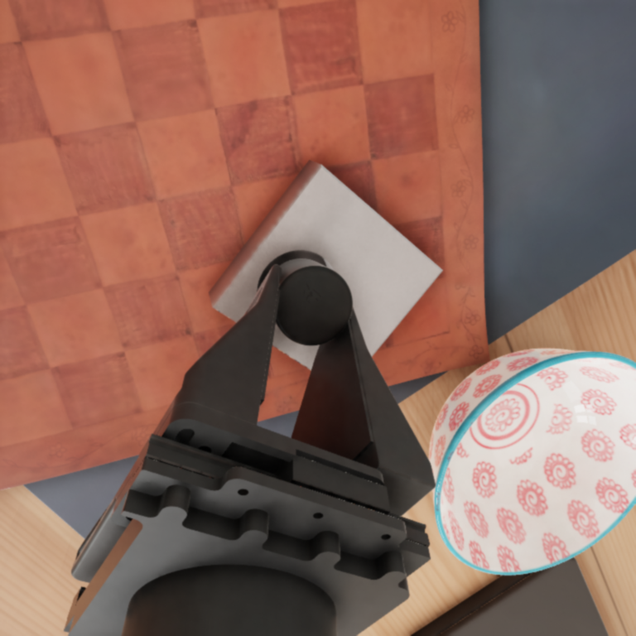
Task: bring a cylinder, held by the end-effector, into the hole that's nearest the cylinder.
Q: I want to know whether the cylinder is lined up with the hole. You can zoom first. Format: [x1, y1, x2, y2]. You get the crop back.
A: [210, 220, 370, 380]
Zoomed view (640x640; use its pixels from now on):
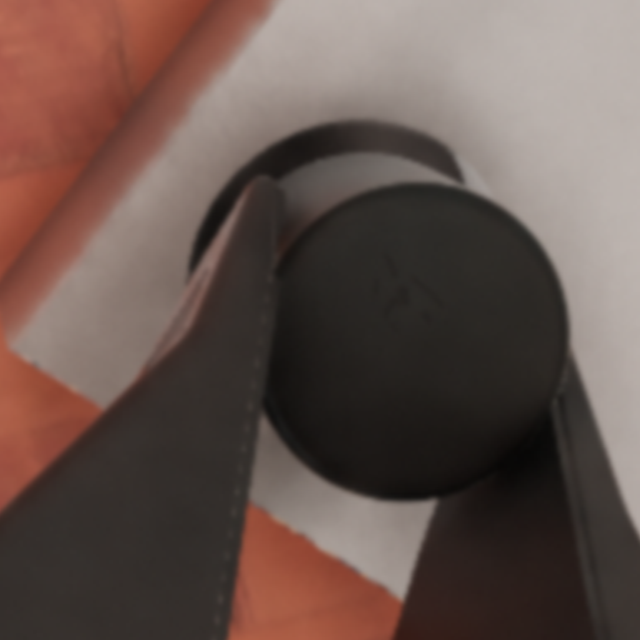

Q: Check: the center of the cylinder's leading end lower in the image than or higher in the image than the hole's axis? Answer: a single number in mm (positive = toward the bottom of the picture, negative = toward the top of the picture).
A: 0

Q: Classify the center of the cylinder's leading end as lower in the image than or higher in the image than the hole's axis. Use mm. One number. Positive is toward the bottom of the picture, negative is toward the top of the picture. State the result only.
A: 0

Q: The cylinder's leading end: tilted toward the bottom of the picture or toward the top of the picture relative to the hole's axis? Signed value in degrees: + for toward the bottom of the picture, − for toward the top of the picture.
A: +8

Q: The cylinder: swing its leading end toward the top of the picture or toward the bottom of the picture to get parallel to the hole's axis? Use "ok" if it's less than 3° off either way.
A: up

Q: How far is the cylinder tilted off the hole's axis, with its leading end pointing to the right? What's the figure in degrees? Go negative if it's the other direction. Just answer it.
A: +1

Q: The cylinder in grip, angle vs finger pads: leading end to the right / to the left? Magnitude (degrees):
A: 0°
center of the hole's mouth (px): x=351, y=281
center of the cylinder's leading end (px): x=359, y=297
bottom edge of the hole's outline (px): x=353, y=434
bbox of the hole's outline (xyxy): [187, 120, 508, 435]
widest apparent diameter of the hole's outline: 331 px
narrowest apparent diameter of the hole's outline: 304 px
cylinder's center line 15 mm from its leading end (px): x=394, y=327
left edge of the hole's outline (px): x=186, y=296
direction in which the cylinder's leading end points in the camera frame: [-0.25, -0.23, 0.94]
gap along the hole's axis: 4 mm
